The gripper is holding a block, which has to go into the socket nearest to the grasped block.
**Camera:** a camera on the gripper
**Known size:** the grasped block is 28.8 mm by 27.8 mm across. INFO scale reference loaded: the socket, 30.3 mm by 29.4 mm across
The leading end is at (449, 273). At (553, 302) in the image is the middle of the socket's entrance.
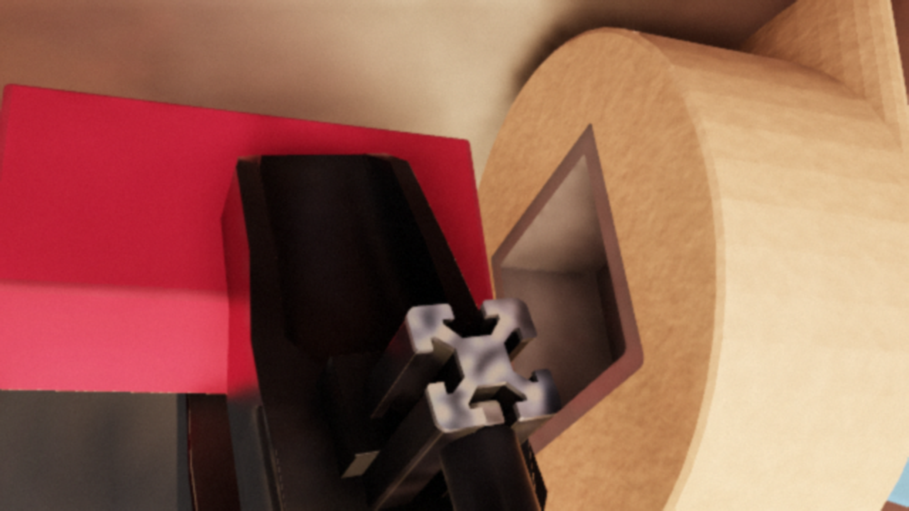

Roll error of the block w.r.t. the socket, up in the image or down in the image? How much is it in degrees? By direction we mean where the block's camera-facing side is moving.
0°
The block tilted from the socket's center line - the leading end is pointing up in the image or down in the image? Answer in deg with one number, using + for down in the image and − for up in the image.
-1
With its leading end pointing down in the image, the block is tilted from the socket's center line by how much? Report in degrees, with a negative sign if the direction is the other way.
-1
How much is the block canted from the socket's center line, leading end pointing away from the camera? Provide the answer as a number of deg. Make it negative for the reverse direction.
1
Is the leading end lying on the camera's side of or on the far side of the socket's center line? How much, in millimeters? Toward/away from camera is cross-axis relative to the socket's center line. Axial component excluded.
11.8 mm to the far side
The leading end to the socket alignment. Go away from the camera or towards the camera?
towards
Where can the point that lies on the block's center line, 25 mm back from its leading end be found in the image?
(279, 261)
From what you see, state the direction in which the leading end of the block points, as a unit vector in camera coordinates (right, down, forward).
[0.93, 0.07, 0.36]
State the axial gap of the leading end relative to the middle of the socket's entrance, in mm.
11.5
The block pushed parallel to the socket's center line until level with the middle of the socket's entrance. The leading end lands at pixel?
(520, 280)
